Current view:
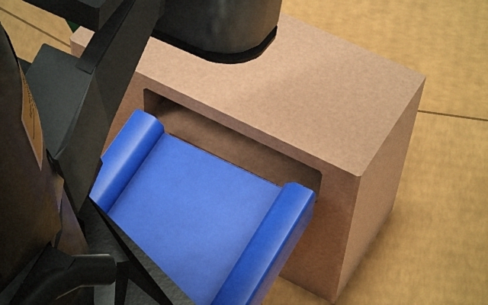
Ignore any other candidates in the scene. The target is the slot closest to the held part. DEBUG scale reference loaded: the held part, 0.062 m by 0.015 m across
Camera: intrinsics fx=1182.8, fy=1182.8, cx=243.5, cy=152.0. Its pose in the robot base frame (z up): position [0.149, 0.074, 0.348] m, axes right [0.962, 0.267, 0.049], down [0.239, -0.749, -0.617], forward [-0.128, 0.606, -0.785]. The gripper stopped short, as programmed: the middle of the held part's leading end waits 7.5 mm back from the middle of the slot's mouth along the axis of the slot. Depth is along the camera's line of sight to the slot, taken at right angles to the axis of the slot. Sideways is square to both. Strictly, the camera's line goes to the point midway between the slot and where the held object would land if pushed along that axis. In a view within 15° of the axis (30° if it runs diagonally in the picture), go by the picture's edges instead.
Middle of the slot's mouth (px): (229, 145)
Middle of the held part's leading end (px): (224, 161)
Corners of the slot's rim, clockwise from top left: (143, 86), (322, 172), (317, 204), (144, 120)
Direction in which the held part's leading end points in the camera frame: [0.48, -0.75, 0.45]
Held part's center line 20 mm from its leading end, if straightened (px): (190, 206)
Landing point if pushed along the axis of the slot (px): (236, 145)
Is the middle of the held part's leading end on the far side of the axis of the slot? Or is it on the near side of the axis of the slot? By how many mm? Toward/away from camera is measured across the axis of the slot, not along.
2.3 mm to the near side
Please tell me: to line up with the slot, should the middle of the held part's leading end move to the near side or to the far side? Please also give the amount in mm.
2.3 mm to the far side
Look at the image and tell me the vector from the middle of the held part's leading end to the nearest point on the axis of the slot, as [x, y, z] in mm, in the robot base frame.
[-2.3, 0.6, -1.6]
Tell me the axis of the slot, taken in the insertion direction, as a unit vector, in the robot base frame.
[0.25, 0.97, 0.00]
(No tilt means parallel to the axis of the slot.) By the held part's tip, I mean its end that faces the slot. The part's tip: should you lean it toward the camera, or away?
away
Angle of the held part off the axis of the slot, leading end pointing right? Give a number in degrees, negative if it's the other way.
-3
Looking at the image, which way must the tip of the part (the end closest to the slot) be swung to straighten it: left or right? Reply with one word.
right
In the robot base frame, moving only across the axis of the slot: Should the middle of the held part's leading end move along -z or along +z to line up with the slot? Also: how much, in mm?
1.6 mm -z
